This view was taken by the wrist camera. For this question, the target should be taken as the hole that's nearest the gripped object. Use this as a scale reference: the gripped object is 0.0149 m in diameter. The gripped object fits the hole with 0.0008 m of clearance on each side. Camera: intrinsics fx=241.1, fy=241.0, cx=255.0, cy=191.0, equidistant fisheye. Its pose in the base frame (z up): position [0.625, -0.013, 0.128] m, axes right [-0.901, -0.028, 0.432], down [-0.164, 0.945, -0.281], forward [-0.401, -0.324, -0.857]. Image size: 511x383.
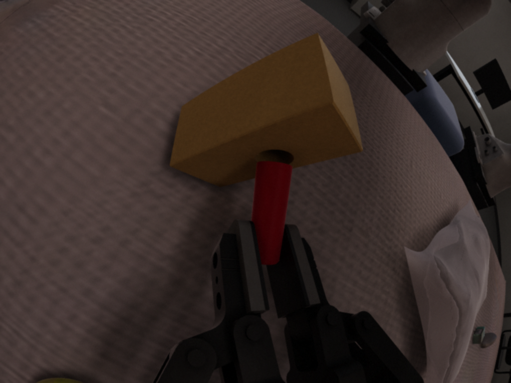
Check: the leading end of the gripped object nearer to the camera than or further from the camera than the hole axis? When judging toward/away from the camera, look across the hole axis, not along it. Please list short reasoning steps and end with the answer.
Leading end at (274,165), hole at (274,158)
Gap along the axis ≈ 4.0 mm
Pushed straight in, it lands at (274,156)
Its miss has a component of 2.4 px nearer to the camera
Scale that way ≈ 1.06 px/mm
Offset = 2.4 / 1.06 = 2.3 mm
=> nearer
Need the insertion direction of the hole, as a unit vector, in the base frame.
[0.00, -1.00, 0.00]
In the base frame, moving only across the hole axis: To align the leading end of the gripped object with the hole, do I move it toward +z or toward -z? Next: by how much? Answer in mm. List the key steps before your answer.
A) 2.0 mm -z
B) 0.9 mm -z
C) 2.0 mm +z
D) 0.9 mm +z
Move to the right ≈ 0.0 mm, along [-0.87, 0.00, 0.50]
Move further from the camera ≈ 2.3 mm, along [-0.50, 0.00, -0.87]
z: 0.0 × 0.5 + 2.3 × -0.87 = -2.0 mm
=> A
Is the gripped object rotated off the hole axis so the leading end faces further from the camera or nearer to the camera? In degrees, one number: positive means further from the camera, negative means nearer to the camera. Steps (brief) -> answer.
If it were straight, the gripped object would be seen about 65° from end-on
It's seen about 80° from end-on
Its rear end leans 80 - 65 = 15° further from the camera, so its leading end points nearer to the camera
=> -15
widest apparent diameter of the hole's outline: 39 px
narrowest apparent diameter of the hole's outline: 17 px
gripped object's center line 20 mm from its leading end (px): (269,213)
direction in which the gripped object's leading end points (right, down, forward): [0.12, -0.99, 0.05]
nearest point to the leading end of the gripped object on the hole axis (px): (274,167)
